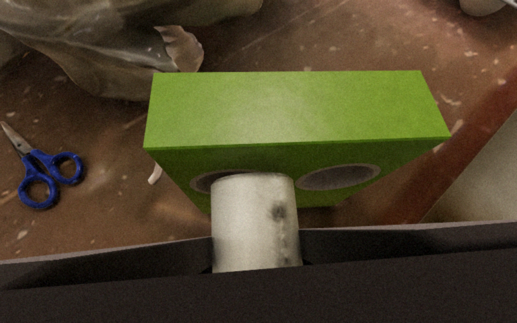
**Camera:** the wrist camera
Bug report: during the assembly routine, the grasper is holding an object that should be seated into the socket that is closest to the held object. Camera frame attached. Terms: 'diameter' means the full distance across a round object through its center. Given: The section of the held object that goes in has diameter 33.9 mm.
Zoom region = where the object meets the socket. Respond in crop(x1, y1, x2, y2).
crop(160, 80, 400, 320)
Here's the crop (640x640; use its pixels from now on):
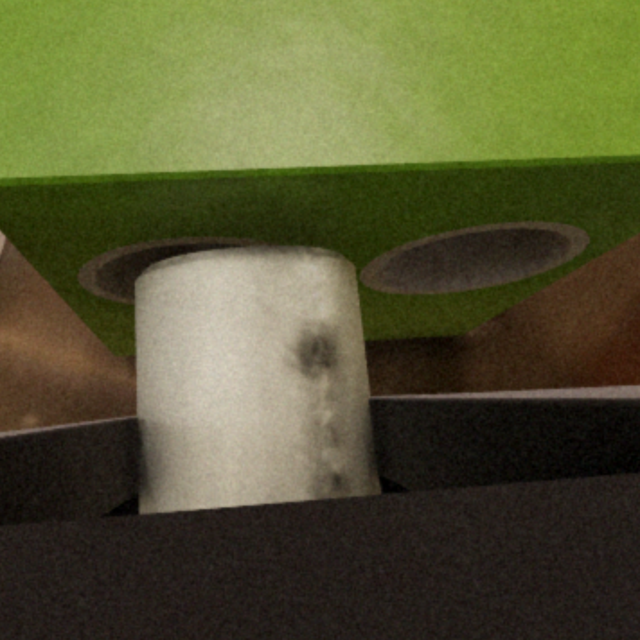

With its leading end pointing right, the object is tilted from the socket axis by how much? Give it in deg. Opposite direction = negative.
0

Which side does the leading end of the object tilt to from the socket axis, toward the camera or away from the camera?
Toward

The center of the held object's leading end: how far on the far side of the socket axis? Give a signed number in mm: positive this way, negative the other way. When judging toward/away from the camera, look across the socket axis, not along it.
-14

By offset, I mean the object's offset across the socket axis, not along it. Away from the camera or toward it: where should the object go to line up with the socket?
Away from it

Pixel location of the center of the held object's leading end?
(245, 268)

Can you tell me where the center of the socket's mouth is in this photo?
(196, 278)

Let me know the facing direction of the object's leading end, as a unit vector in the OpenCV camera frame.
[-0.07, -0.96, 0.26]

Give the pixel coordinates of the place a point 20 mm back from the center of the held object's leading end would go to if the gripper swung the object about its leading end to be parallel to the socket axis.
(253, 400)

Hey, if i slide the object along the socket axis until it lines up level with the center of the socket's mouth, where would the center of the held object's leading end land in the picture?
(243, 249)
